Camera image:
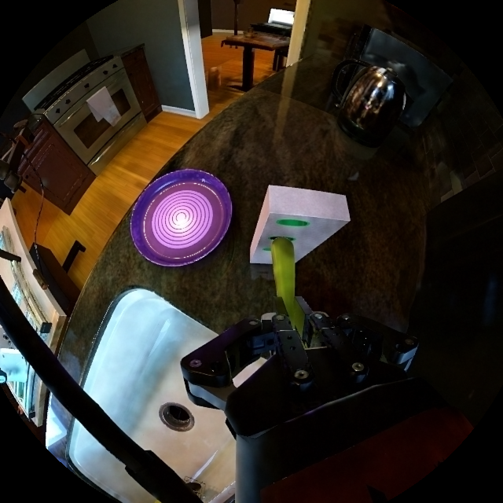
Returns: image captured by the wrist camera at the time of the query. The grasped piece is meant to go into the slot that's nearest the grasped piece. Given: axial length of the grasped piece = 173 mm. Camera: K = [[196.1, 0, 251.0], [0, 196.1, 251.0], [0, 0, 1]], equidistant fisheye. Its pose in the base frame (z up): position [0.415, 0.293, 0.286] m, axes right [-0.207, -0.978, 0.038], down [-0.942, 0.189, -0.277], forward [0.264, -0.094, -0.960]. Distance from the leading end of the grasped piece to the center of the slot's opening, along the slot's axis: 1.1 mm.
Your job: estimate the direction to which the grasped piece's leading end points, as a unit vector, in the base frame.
[0.97, -0.20, -0.11]
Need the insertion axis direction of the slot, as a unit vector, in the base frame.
[0.97, -0.23, 0.00]
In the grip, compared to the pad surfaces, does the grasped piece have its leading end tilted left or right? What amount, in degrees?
1° left
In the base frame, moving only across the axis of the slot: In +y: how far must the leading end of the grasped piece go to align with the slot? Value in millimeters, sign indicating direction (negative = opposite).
-2
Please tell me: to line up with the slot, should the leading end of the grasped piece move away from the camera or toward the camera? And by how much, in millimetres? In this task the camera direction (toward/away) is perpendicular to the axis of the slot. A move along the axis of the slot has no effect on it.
Can't tell exactly from this view: somewhere between 3 mm toward and 10 mm away. A closer look or another angle would help.
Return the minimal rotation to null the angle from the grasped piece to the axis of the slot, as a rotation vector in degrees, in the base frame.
[-2, -6, -2]
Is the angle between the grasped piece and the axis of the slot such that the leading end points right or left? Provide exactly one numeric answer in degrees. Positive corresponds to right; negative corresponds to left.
-3
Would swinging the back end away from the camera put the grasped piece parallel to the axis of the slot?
Yes
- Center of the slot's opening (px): [282, 238]
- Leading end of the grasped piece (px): [281, 237]
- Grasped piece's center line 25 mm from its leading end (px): [283, 261]
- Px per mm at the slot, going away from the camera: 0.3
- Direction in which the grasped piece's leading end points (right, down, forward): [-0.01, -0.92, 0.39]
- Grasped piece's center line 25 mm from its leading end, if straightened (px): [282, 262]
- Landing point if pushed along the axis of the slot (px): [281, 236]
